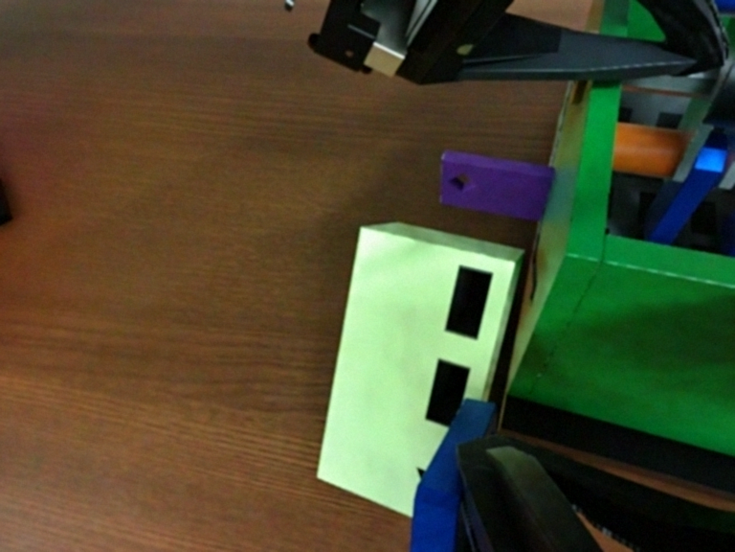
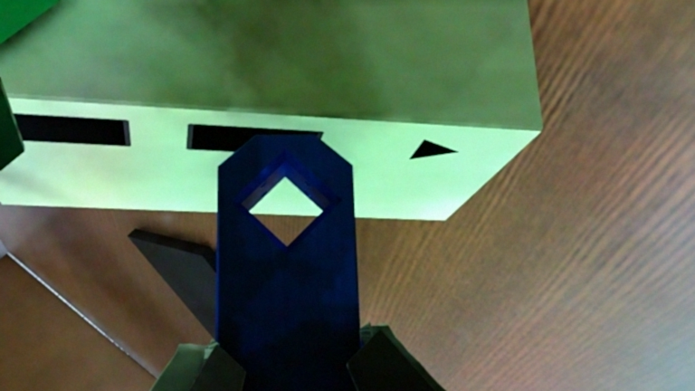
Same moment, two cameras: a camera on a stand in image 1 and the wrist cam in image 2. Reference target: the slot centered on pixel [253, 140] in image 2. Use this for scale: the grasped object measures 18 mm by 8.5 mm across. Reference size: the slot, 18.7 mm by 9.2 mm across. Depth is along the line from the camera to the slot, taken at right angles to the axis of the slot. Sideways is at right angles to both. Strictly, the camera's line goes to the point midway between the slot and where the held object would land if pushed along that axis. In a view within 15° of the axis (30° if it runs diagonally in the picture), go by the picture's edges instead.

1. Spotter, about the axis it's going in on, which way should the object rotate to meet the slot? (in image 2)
Clockwise
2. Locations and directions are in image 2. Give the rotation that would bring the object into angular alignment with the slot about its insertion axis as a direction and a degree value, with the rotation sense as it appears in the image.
clockwise 7.6 deg
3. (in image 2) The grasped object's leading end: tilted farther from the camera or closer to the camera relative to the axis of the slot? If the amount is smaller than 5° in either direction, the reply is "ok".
ok
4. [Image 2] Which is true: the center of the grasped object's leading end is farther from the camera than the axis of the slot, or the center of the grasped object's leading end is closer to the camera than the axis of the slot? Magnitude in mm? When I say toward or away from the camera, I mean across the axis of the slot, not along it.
11.2 mm closer
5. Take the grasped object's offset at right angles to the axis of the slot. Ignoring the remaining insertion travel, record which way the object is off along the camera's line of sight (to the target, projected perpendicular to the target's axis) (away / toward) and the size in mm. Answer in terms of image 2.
Toward, 11.2 mm
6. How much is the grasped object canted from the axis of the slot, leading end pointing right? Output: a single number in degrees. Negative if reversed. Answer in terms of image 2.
-0.5
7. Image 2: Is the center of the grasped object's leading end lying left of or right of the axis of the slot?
right
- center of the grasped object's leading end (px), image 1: (480, 424)
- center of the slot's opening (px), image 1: (447, 394)
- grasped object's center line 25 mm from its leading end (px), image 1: (462, 469)
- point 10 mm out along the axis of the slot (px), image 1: (439, 407)
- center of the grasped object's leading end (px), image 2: (284, 145)
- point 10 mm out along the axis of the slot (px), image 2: (253, 201)
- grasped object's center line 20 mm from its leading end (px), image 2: (287, 286)
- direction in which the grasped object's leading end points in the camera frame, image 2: [-0.04, -0.95, 0.31]
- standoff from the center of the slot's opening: 5.5 mm
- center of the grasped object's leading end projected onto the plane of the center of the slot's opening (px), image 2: (284, 109)
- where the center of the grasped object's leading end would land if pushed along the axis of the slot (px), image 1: (483, 416)
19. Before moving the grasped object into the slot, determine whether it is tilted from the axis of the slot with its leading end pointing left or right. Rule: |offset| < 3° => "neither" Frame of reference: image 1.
neither
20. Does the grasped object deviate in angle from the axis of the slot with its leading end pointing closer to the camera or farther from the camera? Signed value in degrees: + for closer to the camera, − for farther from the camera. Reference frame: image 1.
0.9
